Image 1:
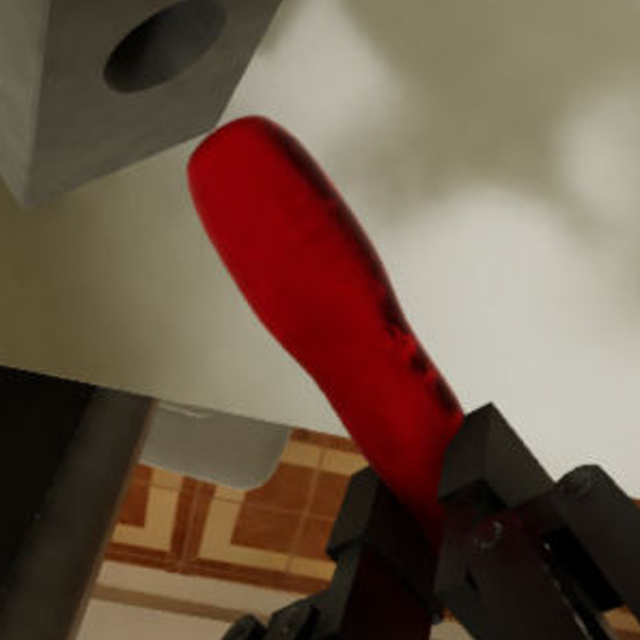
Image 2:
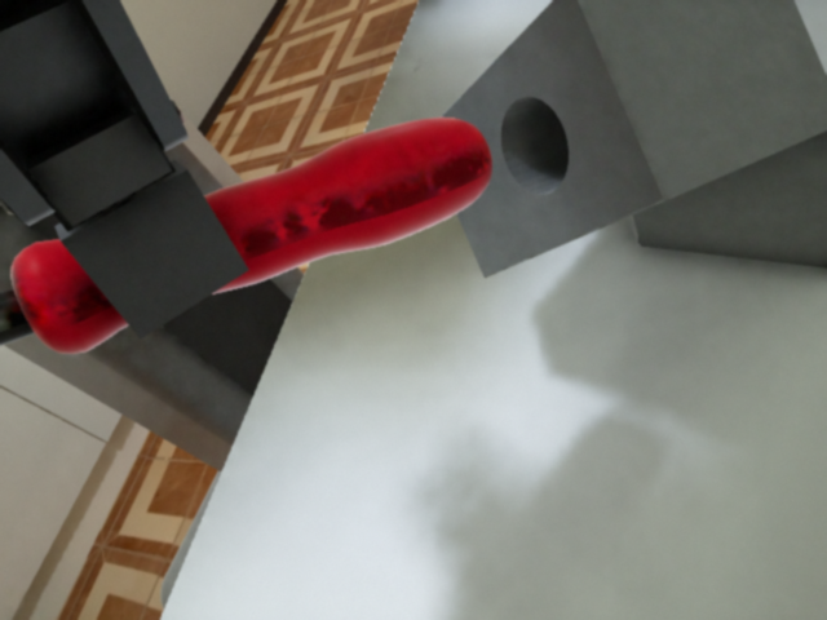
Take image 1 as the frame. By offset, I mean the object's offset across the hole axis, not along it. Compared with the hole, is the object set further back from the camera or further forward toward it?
Further forward
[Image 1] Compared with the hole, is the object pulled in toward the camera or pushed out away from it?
Pulled in
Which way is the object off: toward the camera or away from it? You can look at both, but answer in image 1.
Toward the camera, 2.7 mm.
